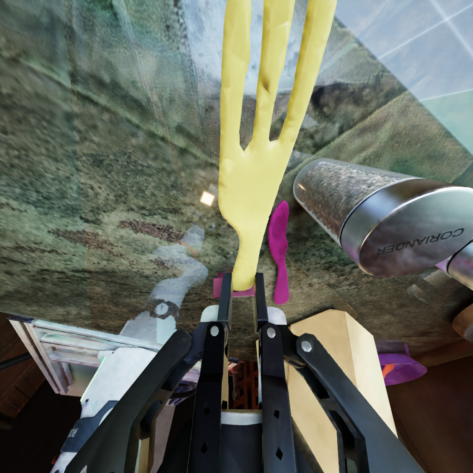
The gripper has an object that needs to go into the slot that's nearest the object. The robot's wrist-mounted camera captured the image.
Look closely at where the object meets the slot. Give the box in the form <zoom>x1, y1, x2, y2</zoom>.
<zoom>200, 230, 300, 330</zoom>
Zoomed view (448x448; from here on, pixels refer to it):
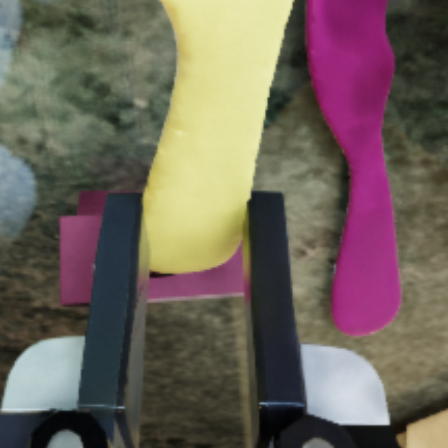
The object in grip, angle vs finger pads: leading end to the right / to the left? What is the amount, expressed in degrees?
left, 4°
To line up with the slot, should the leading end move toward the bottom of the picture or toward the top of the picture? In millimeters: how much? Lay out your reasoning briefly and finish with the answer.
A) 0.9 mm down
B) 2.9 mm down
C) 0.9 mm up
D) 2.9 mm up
Leading end at (182, 268), slot at (144, 264)
Gap along the axis ≈ 1.7 mm
Pushed straight in, it lands at (181, 268)
Its miss has a component of 3.9 px toward the bottom of the picture
Scale that way ≈ 4.58 px/mm
Offset = 3.9 / 4.58 = 0.9 mm
=> C
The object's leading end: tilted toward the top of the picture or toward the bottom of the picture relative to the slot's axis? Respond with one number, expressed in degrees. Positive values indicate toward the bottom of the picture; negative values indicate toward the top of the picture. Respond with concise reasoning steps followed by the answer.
Leading end at (182, 268)
50 mm back along its center line: (193, 177)
If it were straight, that would be at (197, 246)
The difference has a component of 70.1 px toward the top of the picture
At about 6.25 px/mm, that's 70.1 / 6.25 = 11.2 mm
Its tail end leans asin(11.2 / 50) = 13° that way, so its leading end points toward the bottom of the picture
=> 13
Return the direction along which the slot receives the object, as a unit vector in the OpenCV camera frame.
[-0.02, 0.40, 0.92]
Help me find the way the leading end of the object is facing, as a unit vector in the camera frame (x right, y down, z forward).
[-0.01, 0.60, 0.80]
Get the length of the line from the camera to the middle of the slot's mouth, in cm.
16.3 cm
